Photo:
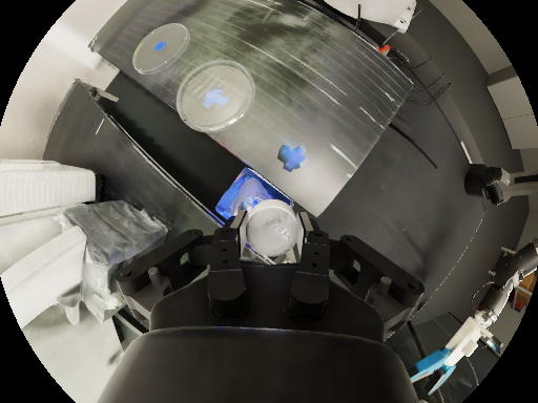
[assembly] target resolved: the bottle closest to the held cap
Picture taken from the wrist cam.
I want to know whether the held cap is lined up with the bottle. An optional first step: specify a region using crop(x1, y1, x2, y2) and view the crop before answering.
crop(230, 160, 370, 300)
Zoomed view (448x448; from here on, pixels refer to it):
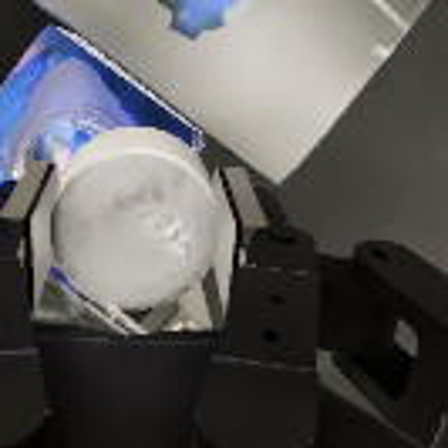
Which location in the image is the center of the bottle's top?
(68, 176)
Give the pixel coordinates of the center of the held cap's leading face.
(135, 202)
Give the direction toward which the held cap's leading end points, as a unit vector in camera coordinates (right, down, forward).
[0.02, -0.20, 0.98]
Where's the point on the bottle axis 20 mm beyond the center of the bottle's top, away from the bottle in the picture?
(59, 190)
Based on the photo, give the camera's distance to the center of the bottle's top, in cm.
18.4 cm
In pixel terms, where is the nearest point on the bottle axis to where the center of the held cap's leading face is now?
(58, 193)
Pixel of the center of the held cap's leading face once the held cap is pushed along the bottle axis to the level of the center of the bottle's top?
(135, 184)
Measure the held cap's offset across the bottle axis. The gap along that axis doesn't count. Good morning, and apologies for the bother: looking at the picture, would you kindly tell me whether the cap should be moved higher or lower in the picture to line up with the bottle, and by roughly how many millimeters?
Higher, by 2.3 mm
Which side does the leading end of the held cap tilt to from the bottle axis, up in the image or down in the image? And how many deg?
up, 5°
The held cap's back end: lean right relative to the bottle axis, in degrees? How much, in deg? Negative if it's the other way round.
0
